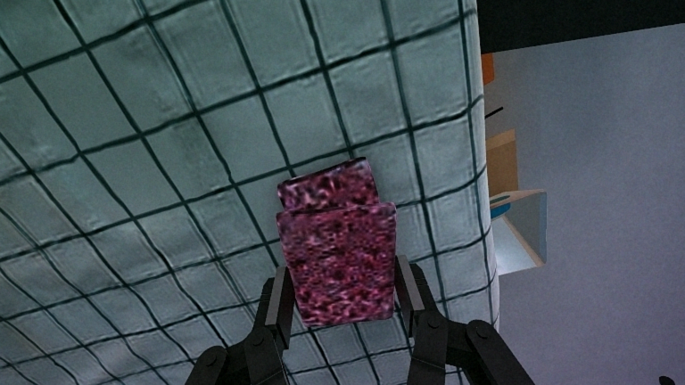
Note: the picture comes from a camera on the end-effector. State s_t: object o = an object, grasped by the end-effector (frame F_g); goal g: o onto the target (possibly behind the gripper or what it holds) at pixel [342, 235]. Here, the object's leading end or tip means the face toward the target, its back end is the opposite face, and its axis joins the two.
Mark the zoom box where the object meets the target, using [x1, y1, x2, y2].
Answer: [150, 40, 480, 370]
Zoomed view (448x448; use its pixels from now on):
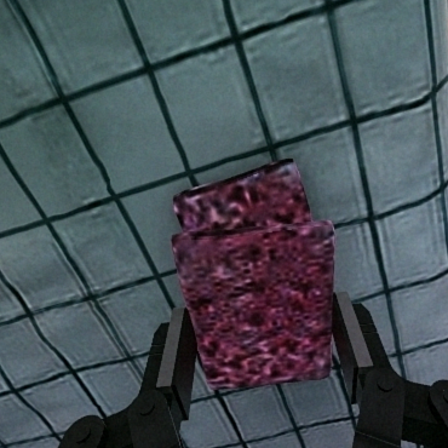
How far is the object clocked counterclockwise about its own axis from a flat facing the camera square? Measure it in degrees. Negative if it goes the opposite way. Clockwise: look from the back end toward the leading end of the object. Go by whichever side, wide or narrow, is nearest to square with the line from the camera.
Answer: 2
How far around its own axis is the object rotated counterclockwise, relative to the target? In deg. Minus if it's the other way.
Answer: -12
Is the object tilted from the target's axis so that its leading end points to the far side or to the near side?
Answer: near side
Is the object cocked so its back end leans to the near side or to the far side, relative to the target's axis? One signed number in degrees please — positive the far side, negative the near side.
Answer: 8
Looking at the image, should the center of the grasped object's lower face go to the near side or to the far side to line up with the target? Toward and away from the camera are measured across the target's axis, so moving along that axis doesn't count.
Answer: near side
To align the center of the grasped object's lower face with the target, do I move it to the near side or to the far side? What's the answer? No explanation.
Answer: near side
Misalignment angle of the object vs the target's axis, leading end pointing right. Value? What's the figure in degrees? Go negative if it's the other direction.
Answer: -1
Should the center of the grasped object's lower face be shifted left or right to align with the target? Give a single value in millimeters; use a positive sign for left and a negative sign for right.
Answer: -1
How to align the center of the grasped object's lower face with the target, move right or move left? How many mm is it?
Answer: 1 mm right
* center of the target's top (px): [262, 265]
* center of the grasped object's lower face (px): [262, 312]
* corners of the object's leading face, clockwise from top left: [169, 231], [334, 215], [330, 370], [209, 382]
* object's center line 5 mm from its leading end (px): [262, 321]
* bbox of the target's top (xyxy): [166, 159, 342, 348]
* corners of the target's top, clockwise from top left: [166, 199], [295, 159], [342, 320], [235, 348]
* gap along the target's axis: 28 mm
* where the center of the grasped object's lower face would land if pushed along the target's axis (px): [260, 275]
